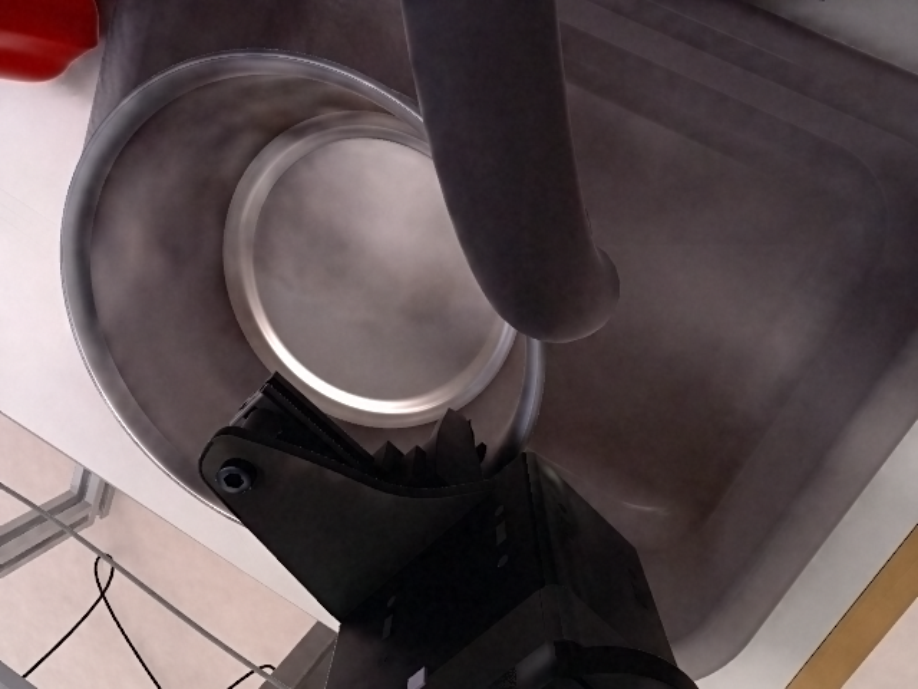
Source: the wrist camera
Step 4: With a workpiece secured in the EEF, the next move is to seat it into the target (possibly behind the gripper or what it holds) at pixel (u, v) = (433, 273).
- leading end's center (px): (372, 275)
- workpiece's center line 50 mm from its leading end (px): (281, 325)
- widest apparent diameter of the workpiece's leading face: 297 px
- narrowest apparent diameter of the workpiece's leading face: 262 px
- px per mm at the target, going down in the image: 3.6
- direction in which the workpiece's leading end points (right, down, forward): [0.30, -0.30, 0.90]
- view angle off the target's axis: 23 degrees
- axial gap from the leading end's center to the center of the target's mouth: 3.5 mm
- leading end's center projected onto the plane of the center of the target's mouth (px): (377, 273)
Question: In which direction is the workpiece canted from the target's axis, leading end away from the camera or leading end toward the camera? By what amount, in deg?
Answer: away, 1 degree
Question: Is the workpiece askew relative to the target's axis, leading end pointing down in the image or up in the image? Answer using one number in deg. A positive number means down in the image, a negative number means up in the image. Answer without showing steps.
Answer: -4
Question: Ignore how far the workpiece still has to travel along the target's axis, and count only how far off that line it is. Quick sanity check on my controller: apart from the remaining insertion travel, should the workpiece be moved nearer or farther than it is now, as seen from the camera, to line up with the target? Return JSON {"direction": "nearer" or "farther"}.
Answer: {"direction": "nearer"}
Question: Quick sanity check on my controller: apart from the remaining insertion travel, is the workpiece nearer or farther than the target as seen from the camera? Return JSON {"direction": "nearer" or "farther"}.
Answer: {"direction": "farther"}
